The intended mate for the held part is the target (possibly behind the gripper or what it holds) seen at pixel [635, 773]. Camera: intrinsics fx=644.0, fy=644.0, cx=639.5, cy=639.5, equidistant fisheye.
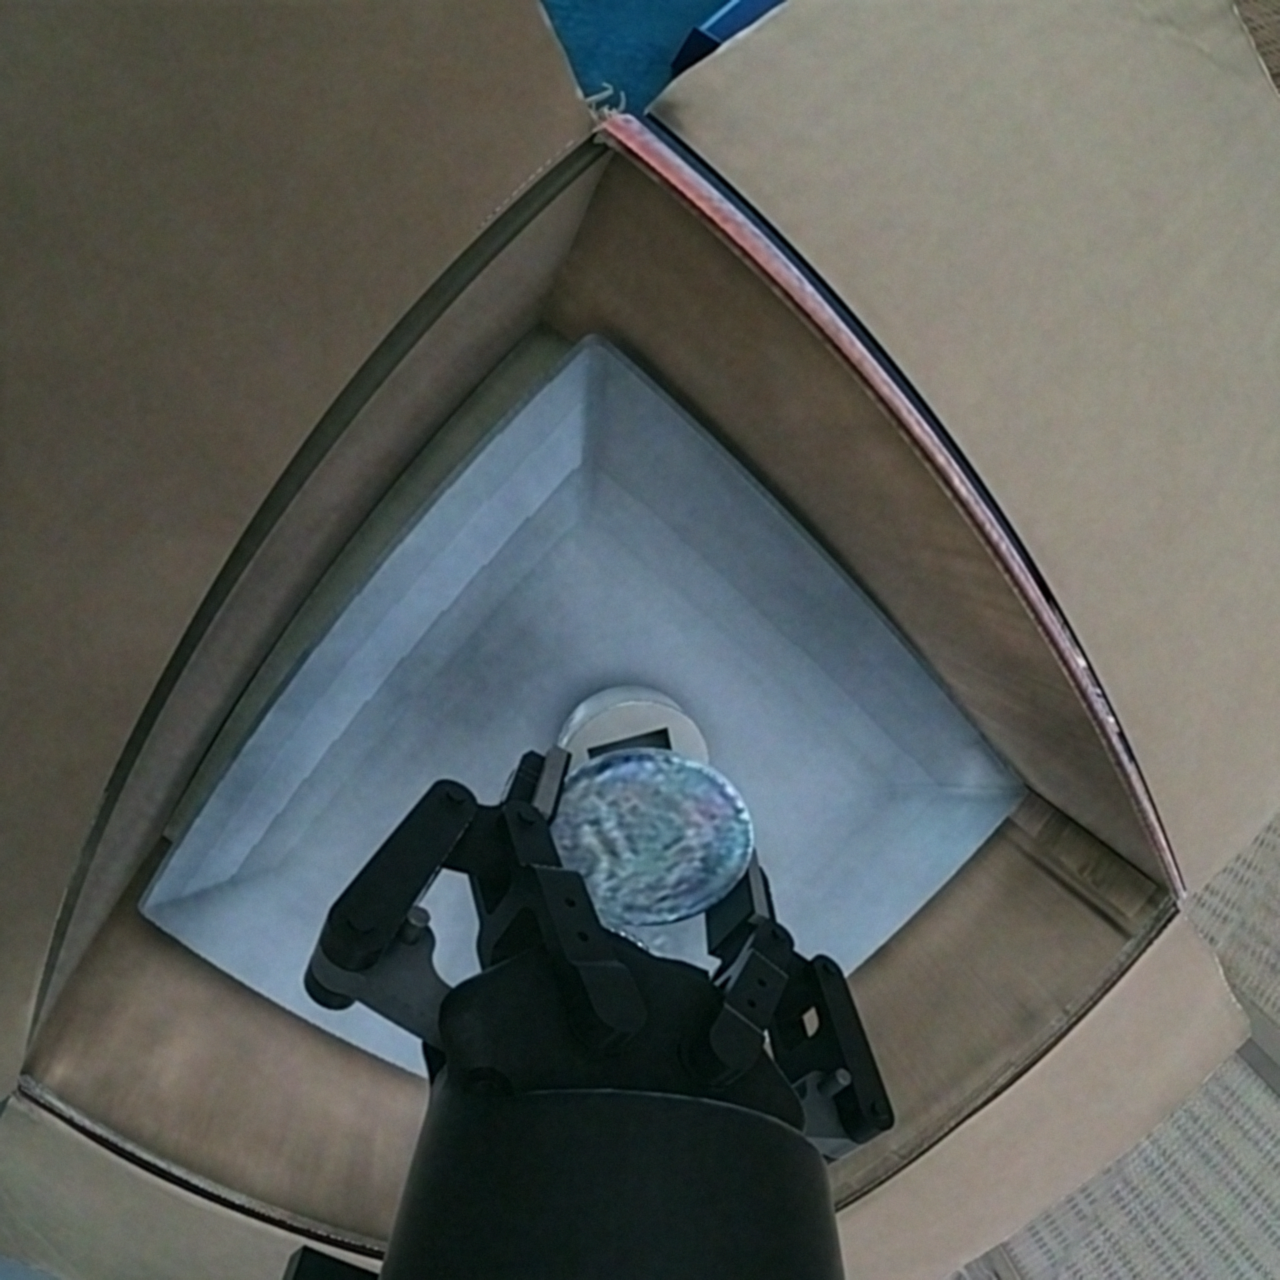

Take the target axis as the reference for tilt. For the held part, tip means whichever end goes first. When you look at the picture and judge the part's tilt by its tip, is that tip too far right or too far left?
The tip is too far right.
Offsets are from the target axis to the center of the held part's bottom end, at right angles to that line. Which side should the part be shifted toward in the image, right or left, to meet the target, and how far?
Right, 5.6 mm
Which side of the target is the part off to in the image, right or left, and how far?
Left, 5.6 mm
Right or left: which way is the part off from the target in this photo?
It's off to the left.
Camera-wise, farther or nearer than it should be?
Nearer
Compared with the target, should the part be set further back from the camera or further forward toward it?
Further back
